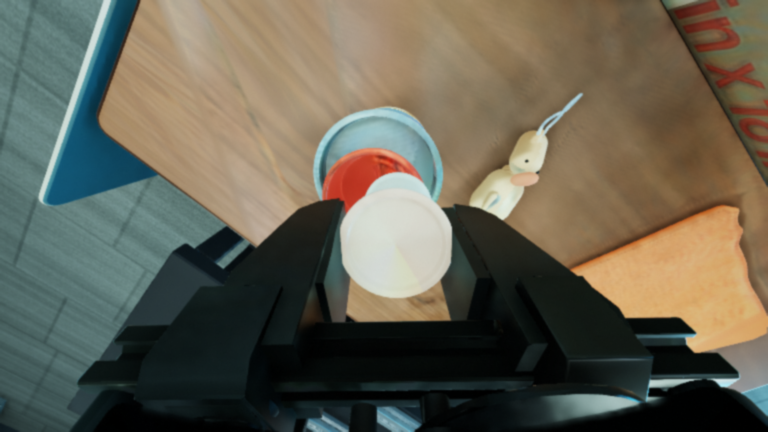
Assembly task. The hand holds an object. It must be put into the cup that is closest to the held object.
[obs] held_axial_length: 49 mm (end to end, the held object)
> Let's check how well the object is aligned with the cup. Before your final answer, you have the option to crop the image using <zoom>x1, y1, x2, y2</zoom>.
<zoom>270, 90, 550, 370</zoom>
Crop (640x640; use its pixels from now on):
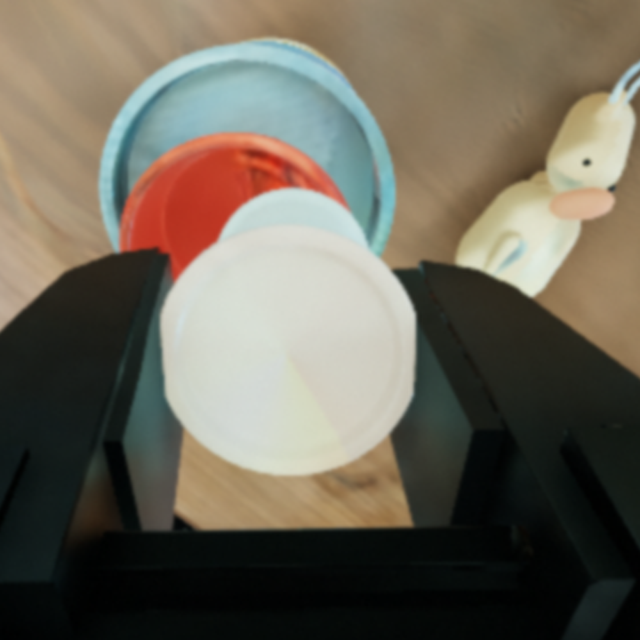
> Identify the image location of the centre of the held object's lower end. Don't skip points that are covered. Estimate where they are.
(291,265)
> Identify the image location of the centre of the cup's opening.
(236,256)
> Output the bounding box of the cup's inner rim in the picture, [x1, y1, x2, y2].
[130, 147, 345, 350]
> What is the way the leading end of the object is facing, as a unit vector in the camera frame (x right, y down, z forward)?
[0.06, -0.24, 0.97]
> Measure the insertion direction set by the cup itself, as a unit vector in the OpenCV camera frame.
[0.08, -0.41, 0.91]
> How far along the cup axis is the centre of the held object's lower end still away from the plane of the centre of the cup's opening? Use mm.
4.3 mm
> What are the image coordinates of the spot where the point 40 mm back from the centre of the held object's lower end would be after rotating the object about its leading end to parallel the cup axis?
(281,382)
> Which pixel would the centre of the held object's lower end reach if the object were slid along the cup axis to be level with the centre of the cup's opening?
(292,257)
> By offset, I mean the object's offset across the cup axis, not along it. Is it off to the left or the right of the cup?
right
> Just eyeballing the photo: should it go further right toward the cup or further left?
It should go further left.
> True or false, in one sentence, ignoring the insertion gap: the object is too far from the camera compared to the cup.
False, it is not too far from the camera.
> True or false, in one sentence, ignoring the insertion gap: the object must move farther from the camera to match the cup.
True, it must move farther from the camera.
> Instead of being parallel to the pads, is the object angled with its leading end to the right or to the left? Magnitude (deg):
right, 3°
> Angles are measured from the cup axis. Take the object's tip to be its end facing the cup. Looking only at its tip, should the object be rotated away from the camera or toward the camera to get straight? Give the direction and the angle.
Toward the camera, 10°
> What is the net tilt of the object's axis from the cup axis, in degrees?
10°
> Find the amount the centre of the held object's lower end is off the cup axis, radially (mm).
11.1 mm
